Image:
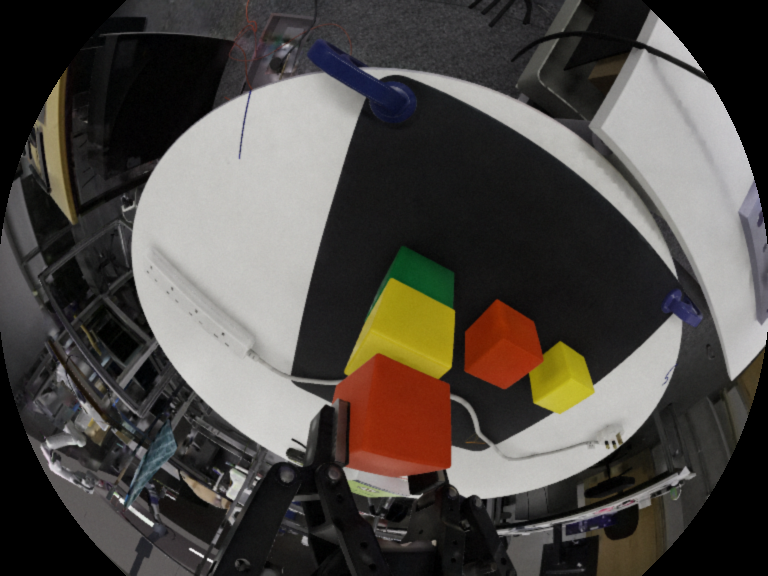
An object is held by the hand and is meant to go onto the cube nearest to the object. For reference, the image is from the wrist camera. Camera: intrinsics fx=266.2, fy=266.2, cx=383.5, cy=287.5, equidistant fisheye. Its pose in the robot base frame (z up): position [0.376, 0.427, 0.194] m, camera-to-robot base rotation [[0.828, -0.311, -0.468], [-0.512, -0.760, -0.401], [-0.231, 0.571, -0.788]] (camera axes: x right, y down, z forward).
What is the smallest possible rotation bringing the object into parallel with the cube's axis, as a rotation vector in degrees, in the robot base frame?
[-8, -3, 0]

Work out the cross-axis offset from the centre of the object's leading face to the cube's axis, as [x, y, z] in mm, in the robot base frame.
[3.8, 5.6, 0.0]

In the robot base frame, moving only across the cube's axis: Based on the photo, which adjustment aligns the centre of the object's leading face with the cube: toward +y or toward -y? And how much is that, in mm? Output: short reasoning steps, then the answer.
Move to the right ≈ -0.6 mm, along [0.78, -0.63, 0.00]
Move further from the camera ≈ -6.7 mm, along [-0.63, -0.78, 0.00]
y: -0.6 × -0.63 + -6.7 × -0.78 = 5.6 mm
Answer: 5.6 mm +y

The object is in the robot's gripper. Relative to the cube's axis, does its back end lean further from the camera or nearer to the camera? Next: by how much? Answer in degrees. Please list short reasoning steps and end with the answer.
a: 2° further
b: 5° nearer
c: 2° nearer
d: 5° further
If it were straight, the object would be seen about 57° from end-on
It's seen about 62° from end-on
Its back end leans 62 - 57 = 5° further from the camera, so its leading end points nearer to the camera
Answer: d

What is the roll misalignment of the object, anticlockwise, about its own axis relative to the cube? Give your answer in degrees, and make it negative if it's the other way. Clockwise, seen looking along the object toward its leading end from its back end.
-11

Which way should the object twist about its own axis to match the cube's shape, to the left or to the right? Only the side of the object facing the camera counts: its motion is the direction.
left

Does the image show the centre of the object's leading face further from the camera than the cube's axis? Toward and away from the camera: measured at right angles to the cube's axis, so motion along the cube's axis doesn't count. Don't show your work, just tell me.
yes

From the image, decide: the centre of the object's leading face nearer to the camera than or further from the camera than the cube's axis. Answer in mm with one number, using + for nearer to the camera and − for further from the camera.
-6.7

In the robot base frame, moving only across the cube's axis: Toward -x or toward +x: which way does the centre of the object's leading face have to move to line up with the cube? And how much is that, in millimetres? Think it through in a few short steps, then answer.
Move to the right ≈ -0.6 mm, along [0.78, -0.63, 0.00]
Move further from the camera ≈ -6.7 mm, along [-0.63, -0.78, 0.00]
x: -0.6 × 0.78 + -6.7 × -0.63 = 3.8 mm
Answer: 3.8 mm +x

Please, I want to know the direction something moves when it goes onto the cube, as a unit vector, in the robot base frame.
[0.00, 0.00, -1.00]

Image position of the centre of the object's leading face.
[390, 385]

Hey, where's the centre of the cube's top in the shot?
[393, 372]

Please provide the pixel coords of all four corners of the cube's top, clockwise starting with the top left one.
[369, 329], [453, 368], [410, 403], [342, 374]

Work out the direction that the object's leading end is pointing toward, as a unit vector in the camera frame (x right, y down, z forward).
[0.11, -0.65, 0.75]

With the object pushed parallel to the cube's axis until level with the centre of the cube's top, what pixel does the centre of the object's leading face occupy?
[392, 379]
